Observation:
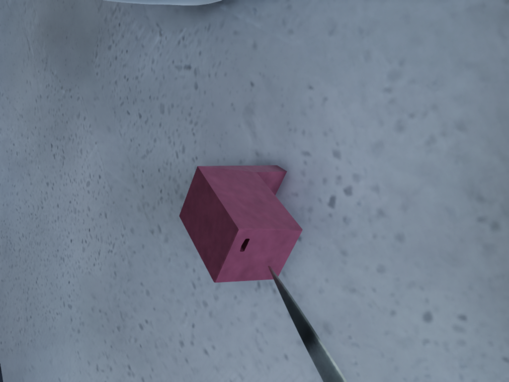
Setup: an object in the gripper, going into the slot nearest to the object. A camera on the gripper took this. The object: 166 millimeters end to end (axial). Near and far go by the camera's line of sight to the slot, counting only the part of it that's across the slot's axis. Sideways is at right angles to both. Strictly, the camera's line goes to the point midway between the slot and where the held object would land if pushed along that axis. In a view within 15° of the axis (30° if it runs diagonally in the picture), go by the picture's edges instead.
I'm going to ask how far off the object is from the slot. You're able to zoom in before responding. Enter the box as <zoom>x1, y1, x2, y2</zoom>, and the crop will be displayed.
<zoom>190, 180, 330, 320</zoom>
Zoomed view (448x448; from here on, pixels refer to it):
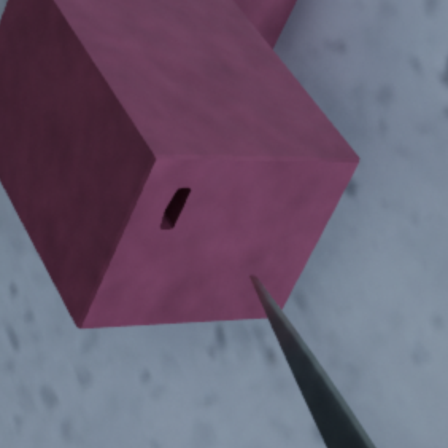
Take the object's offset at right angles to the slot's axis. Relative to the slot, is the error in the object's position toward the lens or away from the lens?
Away from the lens
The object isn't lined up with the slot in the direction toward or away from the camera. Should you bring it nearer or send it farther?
Nearer
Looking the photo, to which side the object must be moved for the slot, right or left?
Left
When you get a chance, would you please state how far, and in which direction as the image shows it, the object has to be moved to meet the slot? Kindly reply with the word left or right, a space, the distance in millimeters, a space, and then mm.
left 3 mm
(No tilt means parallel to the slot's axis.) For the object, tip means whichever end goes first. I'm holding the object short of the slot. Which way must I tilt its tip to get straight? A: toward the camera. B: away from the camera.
A
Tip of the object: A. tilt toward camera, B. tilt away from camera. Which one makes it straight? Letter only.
A
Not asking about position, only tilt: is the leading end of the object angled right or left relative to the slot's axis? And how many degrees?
3.8° right
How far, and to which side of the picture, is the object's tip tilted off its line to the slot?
3.8° to the right
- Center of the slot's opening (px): (174, 208)
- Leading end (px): (252, 275)
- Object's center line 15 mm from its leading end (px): (316, 390)
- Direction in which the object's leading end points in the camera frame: [-0.36, -0.58, 0.73]
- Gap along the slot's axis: 7 mm
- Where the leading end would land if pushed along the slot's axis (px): (220, 227)
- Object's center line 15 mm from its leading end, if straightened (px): (327, 388)
